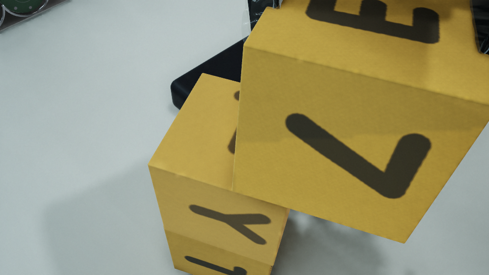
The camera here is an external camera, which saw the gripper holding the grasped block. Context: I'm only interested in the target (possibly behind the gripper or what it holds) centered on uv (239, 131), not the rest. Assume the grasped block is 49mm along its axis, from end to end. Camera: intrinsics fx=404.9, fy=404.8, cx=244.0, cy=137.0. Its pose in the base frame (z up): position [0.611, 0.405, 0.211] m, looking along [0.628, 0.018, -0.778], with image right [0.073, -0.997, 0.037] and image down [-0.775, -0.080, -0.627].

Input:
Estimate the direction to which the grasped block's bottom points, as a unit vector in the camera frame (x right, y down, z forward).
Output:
[-0.07, 0.70, 0.71]
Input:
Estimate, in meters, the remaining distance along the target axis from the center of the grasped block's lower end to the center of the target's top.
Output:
0.010 m
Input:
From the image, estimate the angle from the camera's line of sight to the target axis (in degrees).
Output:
40 degrees
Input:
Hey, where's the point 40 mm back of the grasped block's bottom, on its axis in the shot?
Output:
[364, 48]
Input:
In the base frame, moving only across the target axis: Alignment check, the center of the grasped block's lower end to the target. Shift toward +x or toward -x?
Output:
+x
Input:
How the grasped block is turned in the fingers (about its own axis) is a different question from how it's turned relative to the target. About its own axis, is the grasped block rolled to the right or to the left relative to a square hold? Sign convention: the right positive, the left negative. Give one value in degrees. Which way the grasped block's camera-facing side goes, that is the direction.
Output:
-1
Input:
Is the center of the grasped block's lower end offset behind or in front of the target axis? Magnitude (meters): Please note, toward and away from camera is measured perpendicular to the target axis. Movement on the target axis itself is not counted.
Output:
in front, 0.012 m
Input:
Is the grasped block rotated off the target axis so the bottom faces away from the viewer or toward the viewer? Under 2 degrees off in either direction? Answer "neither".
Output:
toward
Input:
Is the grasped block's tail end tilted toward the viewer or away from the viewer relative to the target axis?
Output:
away
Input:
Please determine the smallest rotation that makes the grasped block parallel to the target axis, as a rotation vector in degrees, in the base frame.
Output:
[-2, -6, 0]
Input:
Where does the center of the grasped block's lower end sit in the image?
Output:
[329, 155]
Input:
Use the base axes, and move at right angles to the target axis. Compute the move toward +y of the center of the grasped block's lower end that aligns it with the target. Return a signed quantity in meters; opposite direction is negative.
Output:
0.030
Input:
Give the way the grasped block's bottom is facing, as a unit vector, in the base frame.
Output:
[-0.10, 0.03, -0.99]
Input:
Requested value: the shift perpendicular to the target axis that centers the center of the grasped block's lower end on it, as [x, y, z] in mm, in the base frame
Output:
[15.7, 29.9, 0.0]
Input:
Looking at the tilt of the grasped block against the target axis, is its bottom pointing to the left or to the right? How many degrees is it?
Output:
left, 1 degree
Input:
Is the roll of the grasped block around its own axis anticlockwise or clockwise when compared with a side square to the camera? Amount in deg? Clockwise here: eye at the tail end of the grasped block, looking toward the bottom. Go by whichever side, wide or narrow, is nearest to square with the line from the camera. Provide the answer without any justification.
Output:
anticlockwise, 3 degrees
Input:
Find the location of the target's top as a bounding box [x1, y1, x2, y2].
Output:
[146, 71, 319, 208]
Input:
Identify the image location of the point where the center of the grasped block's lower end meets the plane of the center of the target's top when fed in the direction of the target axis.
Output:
[323, 173]
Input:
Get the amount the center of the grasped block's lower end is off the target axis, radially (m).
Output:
0.034 m
